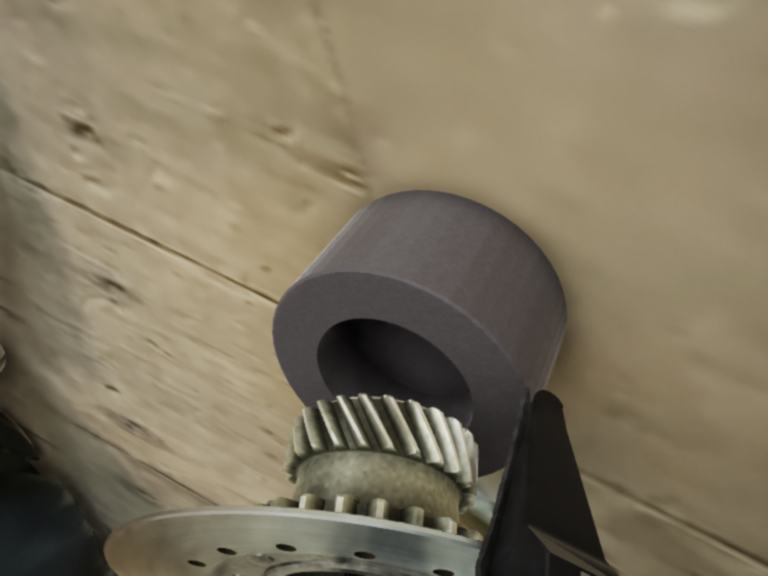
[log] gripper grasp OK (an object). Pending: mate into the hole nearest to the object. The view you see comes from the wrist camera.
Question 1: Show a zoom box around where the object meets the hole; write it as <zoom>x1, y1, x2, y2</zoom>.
<zoom>140, 146, 570, 576</zoom>
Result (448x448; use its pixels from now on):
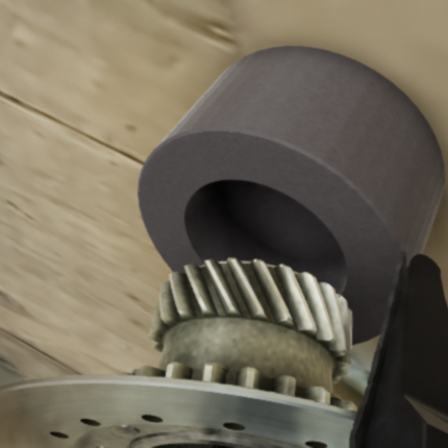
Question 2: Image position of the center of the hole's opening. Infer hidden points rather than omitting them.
(262, 249)
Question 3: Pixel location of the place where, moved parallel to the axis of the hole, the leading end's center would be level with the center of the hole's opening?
(285, 249)
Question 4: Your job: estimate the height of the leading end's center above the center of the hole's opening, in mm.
19.0
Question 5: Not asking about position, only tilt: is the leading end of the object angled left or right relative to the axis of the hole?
Left
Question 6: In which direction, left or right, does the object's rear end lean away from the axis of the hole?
Right
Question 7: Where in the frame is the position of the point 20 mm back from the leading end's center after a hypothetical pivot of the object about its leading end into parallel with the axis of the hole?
(218, 368)
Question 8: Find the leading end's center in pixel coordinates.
(255, 302)
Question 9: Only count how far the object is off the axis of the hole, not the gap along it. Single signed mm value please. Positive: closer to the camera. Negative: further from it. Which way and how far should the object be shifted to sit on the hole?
-5.5
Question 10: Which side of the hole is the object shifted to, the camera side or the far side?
The camera side, 5.5 mm.
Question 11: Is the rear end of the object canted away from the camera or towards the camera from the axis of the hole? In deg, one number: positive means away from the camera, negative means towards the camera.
4.7
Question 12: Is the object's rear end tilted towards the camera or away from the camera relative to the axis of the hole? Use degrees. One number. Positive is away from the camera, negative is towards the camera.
4.7
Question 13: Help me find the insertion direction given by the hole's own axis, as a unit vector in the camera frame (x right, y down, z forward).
[0.42, -0.58, 0.70]
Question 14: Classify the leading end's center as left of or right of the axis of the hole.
Right
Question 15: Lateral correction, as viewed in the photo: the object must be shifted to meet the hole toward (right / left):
Left
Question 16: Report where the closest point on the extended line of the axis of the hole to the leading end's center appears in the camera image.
(231, 301)
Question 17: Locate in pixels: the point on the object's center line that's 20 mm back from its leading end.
(244, 382)
